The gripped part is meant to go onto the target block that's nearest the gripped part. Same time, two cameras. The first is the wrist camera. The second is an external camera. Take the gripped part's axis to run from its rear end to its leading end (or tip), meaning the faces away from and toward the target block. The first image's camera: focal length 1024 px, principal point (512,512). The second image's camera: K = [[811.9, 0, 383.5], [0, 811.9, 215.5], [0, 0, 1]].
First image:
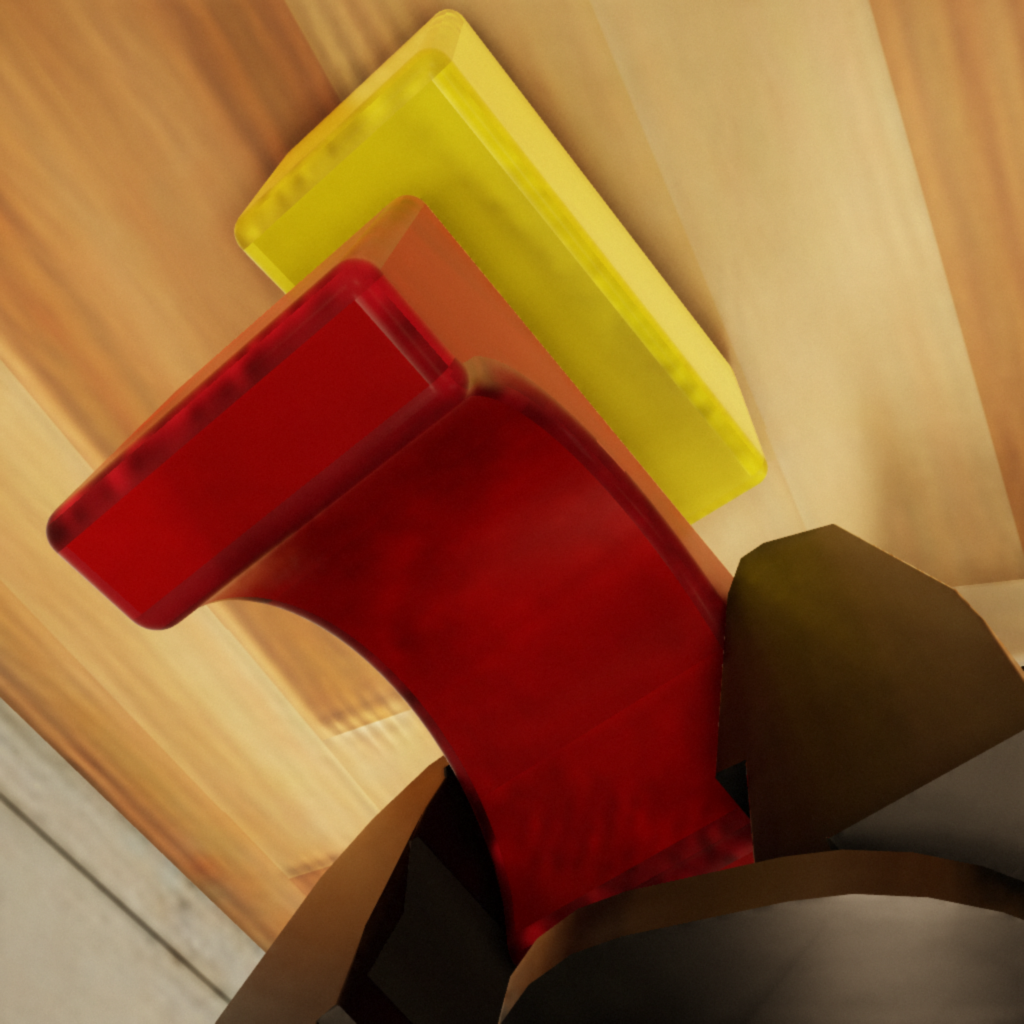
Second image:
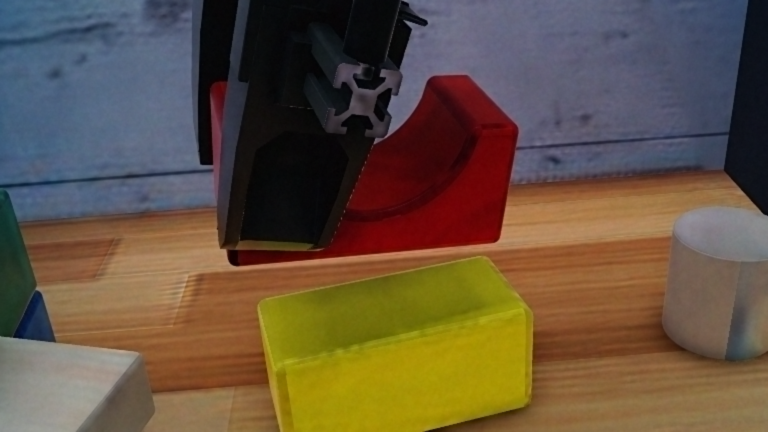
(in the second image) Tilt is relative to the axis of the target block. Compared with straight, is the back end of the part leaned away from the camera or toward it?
Toward the camera

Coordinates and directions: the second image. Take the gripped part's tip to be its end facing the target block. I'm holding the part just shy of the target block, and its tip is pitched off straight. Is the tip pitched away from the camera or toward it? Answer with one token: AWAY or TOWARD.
AWAY

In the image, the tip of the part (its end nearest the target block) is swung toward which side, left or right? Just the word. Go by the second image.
left

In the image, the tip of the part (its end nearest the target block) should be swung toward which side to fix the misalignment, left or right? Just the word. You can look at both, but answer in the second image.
right

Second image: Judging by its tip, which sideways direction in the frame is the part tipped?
Left

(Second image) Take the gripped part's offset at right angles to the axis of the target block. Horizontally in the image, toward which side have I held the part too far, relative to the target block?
The left.

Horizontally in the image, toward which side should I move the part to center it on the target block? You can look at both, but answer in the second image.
The right.

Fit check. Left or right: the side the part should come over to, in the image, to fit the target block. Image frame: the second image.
Right

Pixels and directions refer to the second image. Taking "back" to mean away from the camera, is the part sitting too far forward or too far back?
too far back
